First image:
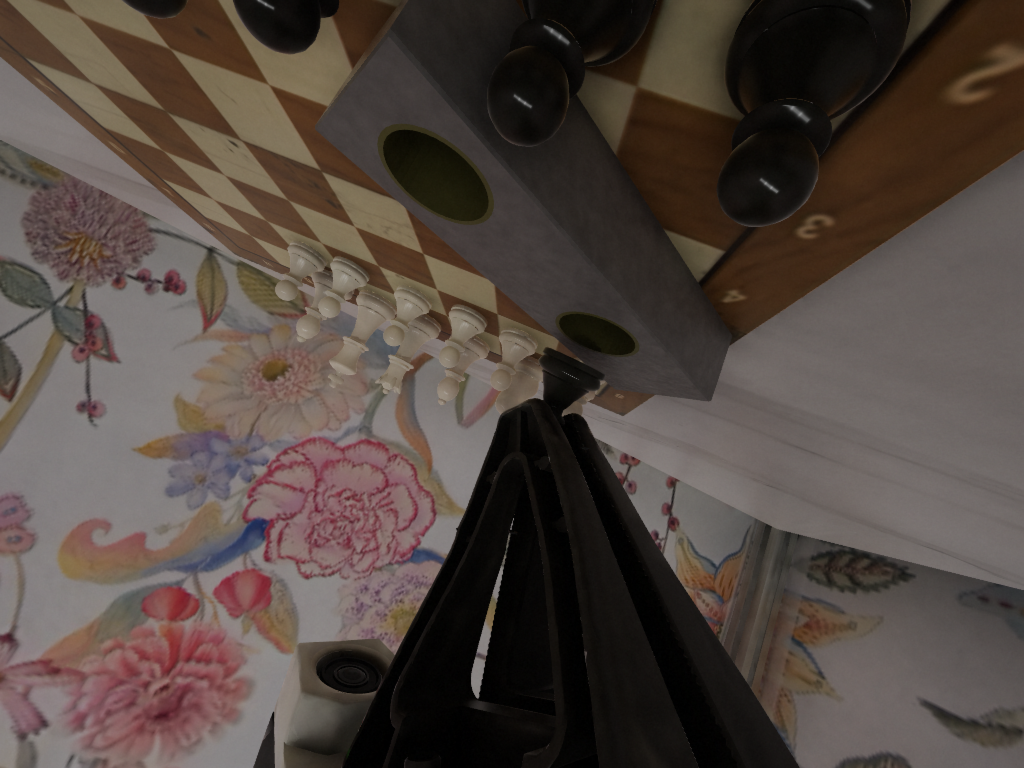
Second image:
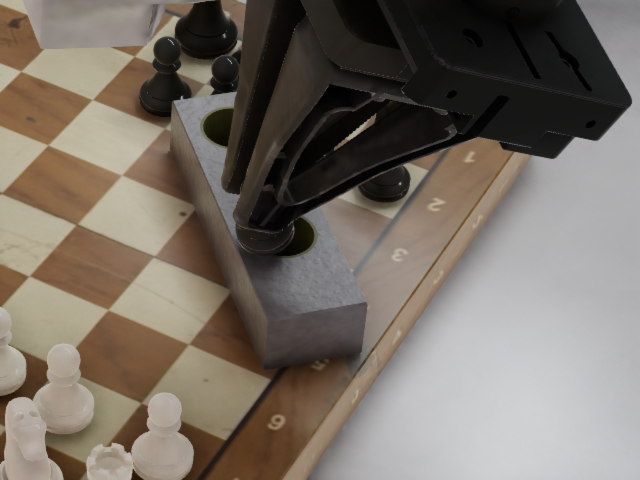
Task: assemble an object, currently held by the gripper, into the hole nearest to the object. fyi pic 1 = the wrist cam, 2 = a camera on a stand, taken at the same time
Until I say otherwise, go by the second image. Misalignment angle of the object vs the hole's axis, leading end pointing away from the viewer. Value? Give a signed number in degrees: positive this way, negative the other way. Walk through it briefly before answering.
Leading end at (265, 232)
10 mm back along its center line: (260, 211)
If it were straight, that would be at (268, 204)
The difference has a component of 6.3 px toward the viewer
At about 2.49 px/mm, that's 6.3 / 2.49 = 2.5 mm
Its tail end leans asin(2.5 / 10) = 14° that way, so its leading end points away from the viewer
Answer: 14
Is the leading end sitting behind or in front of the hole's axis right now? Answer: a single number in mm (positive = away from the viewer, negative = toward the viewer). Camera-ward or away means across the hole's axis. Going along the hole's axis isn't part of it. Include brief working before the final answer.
The second image: leading end at (265, 232), hole at (282, 234)
The first image: leading end at (575, 360), hole at (596, 335)
Let g be the gap along the axis, d the offset away from the second image's camera, and s the offset to the right in the second image
s ≈ -4.5 mm
In the second image it looks 0.1 mm out along the axis: 0.74 g + 0.68 d = 0.1
In the first image it looks 7.1 mm out along the axis: 0.92 g - 0.37 d - 0.15 s = 7.1
Solving: g = 4.9 mm, d = -5.2 mm
Answer: -5.2
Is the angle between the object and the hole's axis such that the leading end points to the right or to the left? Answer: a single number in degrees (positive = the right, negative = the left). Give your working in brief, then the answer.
Leading end at (265, 232)
10 mm back along its center line: (260, 211)
If it were straight, that would be at (268, 204)
The difference has a component of 6.6 px to the left
At about 3.74 px/mm, that's 6.6 / 3.74 = 1.8 mm
Its tail end leans asin(1.8 / 10) = 10° that way, so its leading end points to the right
Answer: 10
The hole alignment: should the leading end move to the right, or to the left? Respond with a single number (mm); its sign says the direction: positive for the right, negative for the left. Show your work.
Leading end at (265, 232), hole at (282, 234)
Gap along the axis ≈ 4.9 mm
Pushed straight in, it lands at (264, 245)
Its miss has a component of 16.6 px to the left
Scale that way ≈ 3.66 px/mm
Offset = 16.6 / 3.66 = 4.5 mm
Answer: 4.5
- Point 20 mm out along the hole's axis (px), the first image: (562, 417)
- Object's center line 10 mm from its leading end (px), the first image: (556, 398)
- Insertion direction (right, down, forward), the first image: [0.40, -0.89, 0.22]
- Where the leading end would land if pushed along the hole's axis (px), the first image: (583, 342)
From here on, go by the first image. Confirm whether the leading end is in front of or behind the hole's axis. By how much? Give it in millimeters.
6.5 mm behind
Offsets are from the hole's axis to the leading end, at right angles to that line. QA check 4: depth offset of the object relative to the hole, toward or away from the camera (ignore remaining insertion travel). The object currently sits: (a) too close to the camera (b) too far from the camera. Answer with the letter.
b
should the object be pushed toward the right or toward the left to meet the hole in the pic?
toward the right
